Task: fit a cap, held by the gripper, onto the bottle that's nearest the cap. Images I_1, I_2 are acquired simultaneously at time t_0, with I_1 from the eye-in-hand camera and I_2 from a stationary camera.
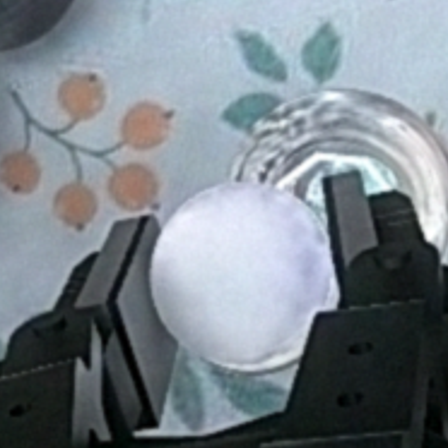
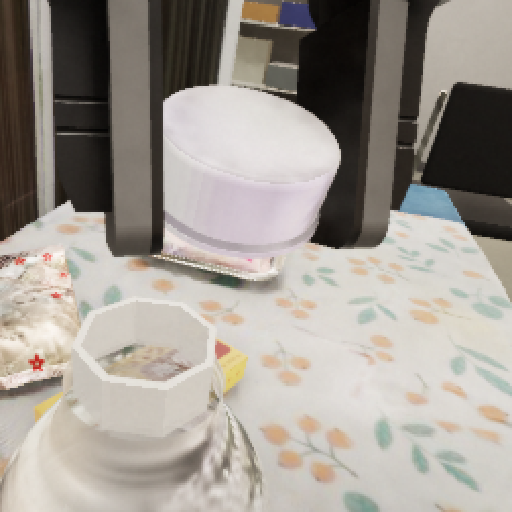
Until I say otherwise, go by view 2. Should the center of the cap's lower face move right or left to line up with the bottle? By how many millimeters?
Left, 11.9 mm
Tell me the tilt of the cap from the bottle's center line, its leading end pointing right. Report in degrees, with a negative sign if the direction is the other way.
-4
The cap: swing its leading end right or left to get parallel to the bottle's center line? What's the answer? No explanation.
Right
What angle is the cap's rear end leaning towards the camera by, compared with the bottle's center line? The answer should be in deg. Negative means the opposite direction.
+15
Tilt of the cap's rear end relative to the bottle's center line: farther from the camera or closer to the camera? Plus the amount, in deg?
Closer, 15°
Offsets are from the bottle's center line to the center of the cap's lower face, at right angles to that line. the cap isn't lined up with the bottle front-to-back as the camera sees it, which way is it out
back, away from the camera
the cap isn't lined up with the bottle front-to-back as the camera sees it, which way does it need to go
forward, toward the camera
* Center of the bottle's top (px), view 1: (334, 216)
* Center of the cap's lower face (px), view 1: (254, 285)
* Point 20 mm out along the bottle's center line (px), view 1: (330, 221)
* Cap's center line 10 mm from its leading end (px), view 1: (244, 275)
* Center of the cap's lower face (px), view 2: (231, 197)
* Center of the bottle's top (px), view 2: (148, 336)
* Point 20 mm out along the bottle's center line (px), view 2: (155, 234)
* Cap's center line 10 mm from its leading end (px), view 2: (244, 147)
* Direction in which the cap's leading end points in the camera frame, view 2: [-0.18, 0.71, 0.68]
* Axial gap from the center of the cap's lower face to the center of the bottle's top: 23.2 mm
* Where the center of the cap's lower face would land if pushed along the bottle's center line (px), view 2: (215, 305)
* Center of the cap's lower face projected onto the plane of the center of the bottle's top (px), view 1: (268, 272)
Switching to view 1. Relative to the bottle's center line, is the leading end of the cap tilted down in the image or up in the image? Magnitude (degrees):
Down, 15°
